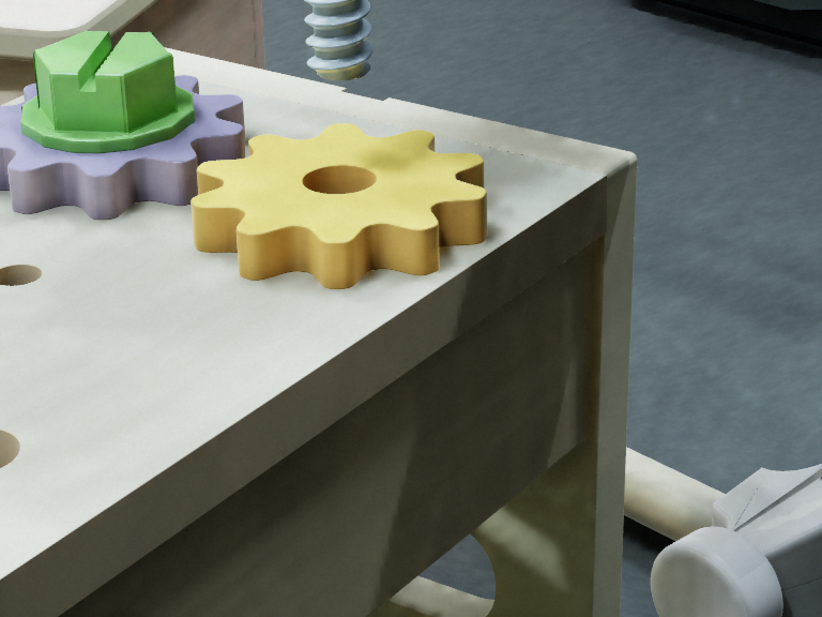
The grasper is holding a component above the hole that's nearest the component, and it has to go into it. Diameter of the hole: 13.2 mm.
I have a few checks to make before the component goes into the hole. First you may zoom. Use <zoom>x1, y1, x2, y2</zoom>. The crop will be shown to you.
<zoom>240, 0, 500, 260</zoom>
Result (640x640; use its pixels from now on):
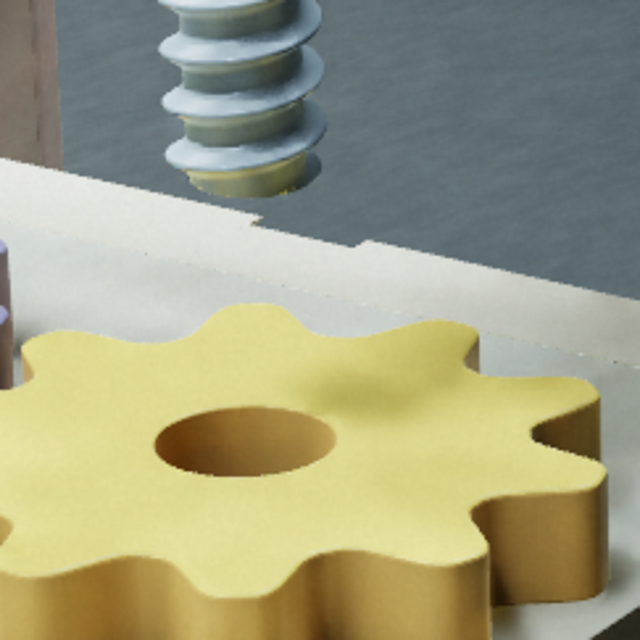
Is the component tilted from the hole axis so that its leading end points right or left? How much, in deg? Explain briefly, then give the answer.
Leading end at [247, 175]
10 mm back along its center line: [240, 43]
If it were straight, that would be at [241, 43]
The difference has a component of 0.6 px left
At about 14.05 px/mm, that's 0.6 / 14.05 = 0.0 mm
Its tail end leans asin(0.0 / 10) = 0° that way
Final answer: 0°
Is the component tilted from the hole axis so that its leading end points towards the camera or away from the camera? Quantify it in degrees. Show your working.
If it were straight, the component would be seen about 70° from end-on
It's seen about 69° from end-on
Its tail end leans 70 - 69 = 1° towards the camera, so its leading end points away from the camera
Final answer: Away, 1°
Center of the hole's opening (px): [245, 440]
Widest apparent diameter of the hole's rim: 182 px
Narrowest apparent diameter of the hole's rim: 71 px
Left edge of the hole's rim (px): [153, 444]
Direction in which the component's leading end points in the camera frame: [0.03, 0.89, 0.45]
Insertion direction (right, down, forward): [0.03, 0.90, 0.44]
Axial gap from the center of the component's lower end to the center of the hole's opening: 20.0 mm
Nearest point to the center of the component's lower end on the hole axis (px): [233, 182]
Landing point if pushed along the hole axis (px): [258, 431]
